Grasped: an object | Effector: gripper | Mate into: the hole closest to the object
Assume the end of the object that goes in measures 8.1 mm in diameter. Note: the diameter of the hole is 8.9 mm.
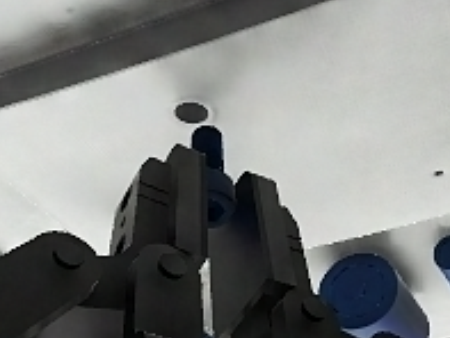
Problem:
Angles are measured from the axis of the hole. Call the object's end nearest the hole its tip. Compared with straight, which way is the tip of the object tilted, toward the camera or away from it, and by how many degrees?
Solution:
Away from the camera, 16°
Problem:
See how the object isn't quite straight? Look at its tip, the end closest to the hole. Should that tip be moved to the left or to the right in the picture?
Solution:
Right
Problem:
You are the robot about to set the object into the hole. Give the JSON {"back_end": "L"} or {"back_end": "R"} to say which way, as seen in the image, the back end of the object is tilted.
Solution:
{"back_end": "R"}
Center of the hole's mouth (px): (191, 113)
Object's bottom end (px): (206, 136)
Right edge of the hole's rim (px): (208, 114)
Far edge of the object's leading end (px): (205, 148)
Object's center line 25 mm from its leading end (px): (207, 201)
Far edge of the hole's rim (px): (190, 123)
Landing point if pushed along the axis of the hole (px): (208, 115)
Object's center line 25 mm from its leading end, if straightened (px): (199, 219)
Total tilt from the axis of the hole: 16 degrees
